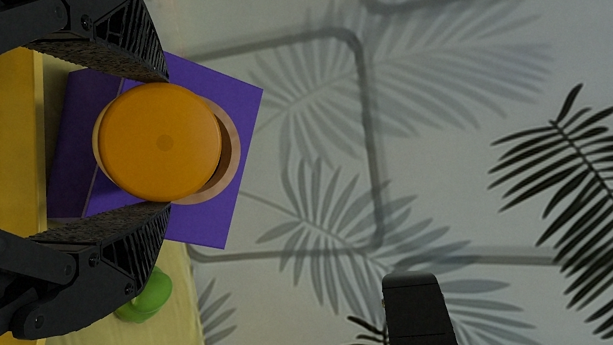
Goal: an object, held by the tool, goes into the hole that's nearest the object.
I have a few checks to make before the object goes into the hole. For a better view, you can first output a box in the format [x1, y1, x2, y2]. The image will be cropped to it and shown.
[0, 0, 320, 320]
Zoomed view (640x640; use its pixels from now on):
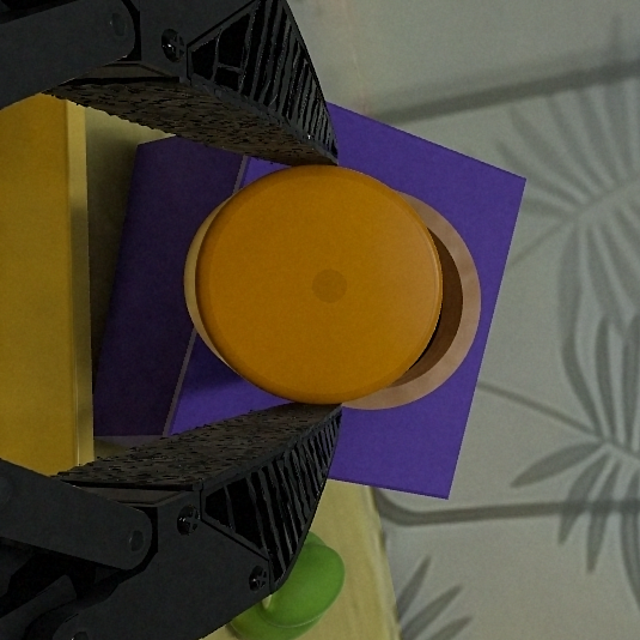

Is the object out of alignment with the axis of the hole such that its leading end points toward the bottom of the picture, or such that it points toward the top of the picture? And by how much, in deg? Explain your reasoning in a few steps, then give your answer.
Leading end at (298, 284)
30 mm back along its center line: (323, 285)
If it were straight, that would be at (317, 275)
The difference has a component of 9.8 px toward the bottom of the picture
At about 4.31 px/mm, that's 9.8 / 4.31 = 2.3 mm
Its back end leans asin(2.3 / 30) = 4° that way, so its leading end points toward the top of the picture
=> Up, 4°

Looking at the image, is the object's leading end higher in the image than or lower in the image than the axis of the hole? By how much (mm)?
Higher, 1.3 mm

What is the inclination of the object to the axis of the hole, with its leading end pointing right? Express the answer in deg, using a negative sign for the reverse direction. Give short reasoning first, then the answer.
Leading end at (298, 284)
30 mm back along its center line: (323, 285)
If it were straight, that would be at (317, 275)
The difference has a component of 5.5 px right
At about 4.51 px/mm, that's 5.5 / 4.51 = 1.2 mm
Its back end leans asin(1.2 / 30) = 2° that way, so its leading end points left
=> -2

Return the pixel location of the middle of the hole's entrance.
(374, 297)

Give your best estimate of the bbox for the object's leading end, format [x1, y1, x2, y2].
[184, 181, 398, 385]

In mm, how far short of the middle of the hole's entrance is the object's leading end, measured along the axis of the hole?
Unclear from nearly end-on: roughly 15 to 43 mm. A look from the side would settle it.

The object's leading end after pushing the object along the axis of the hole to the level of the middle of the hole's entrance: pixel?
(284, 290)
